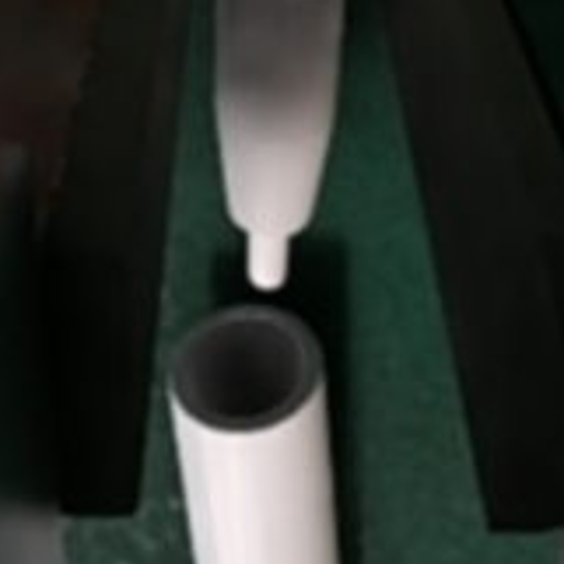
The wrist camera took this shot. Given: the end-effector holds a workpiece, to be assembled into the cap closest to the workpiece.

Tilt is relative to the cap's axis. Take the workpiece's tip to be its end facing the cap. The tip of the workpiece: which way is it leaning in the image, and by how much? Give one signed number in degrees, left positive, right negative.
7°
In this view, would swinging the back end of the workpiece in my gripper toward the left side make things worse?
No
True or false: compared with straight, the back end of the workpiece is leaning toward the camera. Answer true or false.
true
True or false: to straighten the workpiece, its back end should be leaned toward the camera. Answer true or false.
false
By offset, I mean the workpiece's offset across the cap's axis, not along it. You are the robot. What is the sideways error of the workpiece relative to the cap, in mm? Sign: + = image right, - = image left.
+3 mm
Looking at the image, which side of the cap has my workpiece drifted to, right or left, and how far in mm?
Right, 3 mm
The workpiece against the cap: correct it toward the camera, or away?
away
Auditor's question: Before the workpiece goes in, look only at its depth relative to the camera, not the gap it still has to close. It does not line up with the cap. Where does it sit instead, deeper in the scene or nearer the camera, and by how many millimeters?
Nearer the camera, 4 mm
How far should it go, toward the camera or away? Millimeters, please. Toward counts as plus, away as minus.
-4 mm
